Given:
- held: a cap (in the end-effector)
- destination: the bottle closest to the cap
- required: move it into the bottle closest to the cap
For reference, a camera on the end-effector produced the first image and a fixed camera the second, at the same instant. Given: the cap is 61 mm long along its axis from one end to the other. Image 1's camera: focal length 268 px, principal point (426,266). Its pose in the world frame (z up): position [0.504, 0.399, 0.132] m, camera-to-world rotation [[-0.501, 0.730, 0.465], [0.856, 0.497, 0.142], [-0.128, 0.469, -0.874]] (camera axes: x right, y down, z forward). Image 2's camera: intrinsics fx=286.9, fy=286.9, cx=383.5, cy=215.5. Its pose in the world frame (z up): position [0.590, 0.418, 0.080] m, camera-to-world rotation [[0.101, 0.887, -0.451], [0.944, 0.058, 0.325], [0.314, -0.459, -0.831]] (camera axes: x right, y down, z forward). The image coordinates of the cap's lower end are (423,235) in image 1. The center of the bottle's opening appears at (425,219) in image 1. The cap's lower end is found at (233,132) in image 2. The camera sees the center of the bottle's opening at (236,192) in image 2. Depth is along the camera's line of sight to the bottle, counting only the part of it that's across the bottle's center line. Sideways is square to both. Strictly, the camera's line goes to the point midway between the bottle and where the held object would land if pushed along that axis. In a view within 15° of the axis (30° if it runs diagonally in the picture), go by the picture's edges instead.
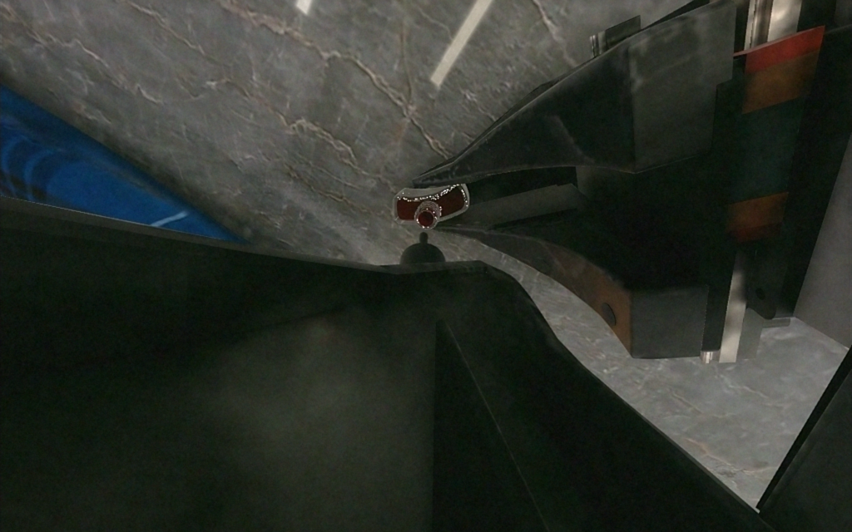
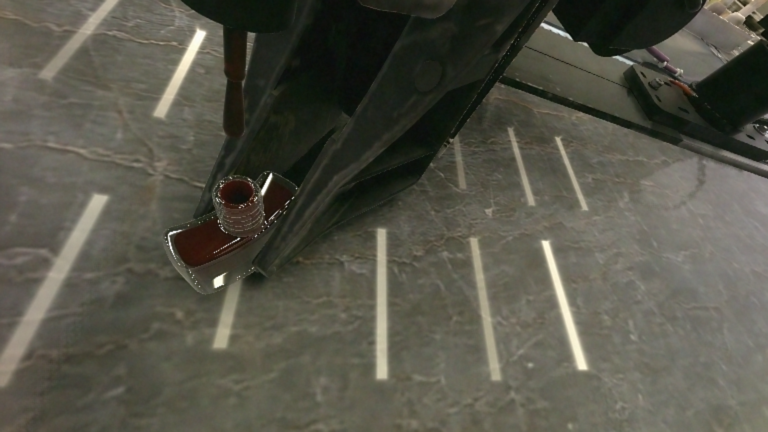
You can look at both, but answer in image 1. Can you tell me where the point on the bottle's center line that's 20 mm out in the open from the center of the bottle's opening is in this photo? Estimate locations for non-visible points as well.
(419,234)
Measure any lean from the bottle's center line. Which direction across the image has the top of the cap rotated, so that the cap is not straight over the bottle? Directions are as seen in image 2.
Right
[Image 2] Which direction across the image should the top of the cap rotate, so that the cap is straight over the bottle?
Left
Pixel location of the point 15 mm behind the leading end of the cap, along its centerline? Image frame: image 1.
(422,250)
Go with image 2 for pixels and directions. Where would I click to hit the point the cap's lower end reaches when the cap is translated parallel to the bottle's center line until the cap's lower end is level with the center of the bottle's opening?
(243,189)
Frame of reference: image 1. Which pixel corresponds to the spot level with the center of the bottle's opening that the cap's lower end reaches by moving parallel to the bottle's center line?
(429,218)
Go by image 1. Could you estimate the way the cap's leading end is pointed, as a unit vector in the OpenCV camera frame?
[0.01, -0.48, 0.88]
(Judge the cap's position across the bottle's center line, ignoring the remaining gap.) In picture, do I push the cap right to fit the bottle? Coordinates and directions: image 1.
No
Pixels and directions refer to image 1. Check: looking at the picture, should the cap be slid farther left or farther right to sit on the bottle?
Farther left
